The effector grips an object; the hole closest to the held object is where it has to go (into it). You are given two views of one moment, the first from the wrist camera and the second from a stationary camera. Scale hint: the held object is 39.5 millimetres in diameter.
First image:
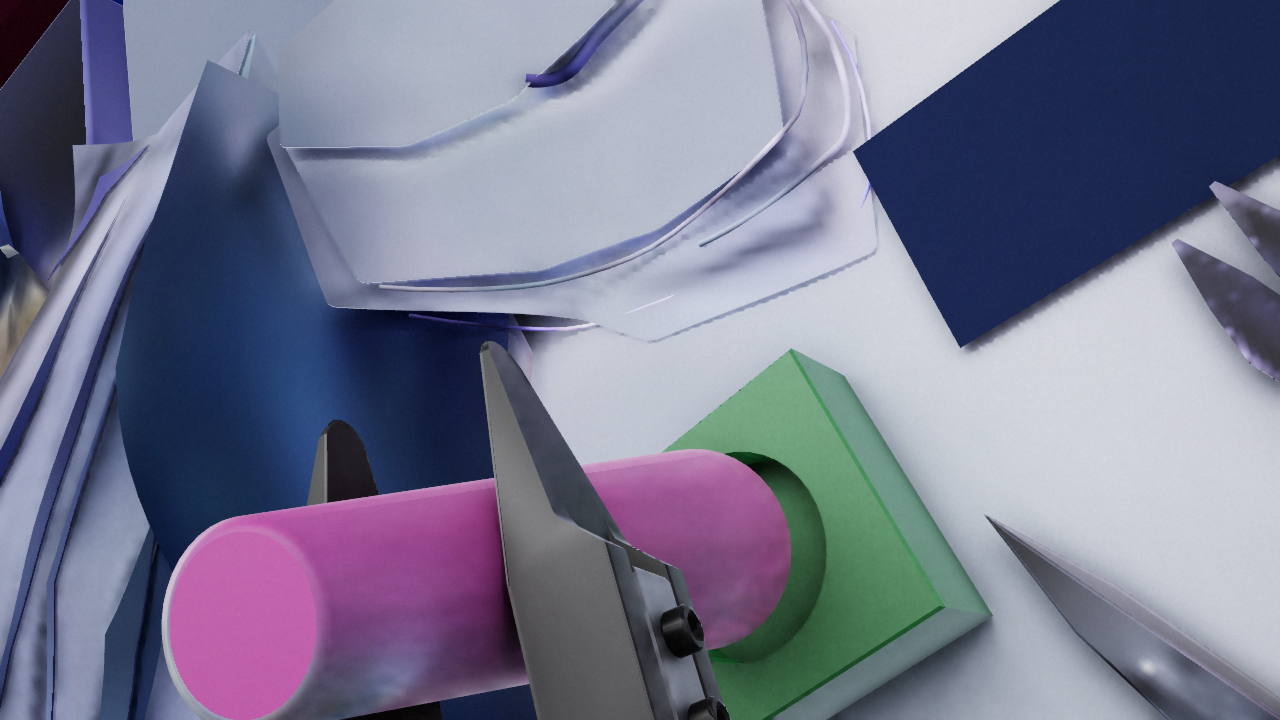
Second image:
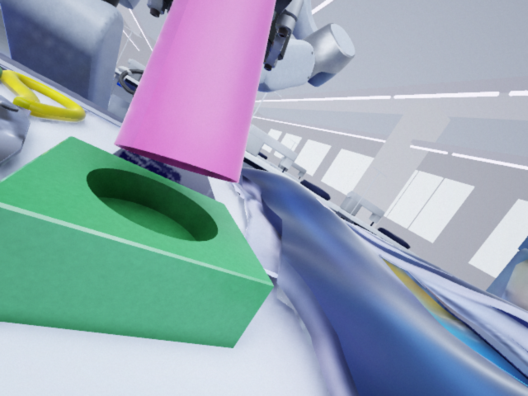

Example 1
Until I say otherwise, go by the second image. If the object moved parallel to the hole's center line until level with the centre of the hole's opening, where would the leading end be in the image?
x=160, y=202
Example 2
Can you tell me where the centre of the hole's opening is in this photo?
x=160, y=202
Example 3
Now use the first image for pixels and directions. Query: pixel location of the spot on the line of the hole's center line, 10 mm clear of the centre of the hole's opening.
x=705, y=549
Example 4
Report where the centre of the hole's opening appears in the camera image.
x=732, y=554
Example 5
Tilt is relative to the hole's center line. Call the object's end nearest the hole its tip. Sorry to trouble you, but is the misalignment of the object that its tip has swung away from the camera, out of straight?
Yes
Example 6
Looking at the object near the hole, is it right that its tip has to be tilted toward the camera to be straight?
Yes
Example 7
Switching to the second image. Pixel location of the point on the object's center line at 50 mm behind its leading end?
x=222, y=23
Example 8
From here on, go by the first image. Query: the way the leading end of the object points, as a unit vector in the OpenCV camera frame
[0.36, 0.11, 0.93]
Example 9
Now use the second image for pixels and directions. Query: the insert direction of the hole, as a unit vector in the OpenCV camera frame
[-0.52, 0.84, 0.14]
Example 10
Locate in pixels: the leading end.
x=180, y=165
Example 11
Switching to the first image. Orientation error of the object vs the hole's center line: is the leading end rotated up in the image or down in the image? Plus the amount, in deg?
up, 6°
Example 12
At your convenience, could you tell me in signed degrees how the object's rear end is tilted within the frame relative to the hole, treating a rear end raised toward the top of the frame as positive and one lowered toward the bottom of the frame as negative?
-6°
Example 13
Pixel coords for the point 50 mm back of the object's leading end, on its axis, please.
x=593, y=566
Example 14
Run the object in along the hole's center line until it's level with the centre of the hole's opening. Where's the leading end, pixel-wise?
x=732, y=555
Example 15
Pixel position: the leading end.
x=693, y=548
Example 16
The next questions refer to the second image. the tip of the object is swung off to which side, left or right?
right
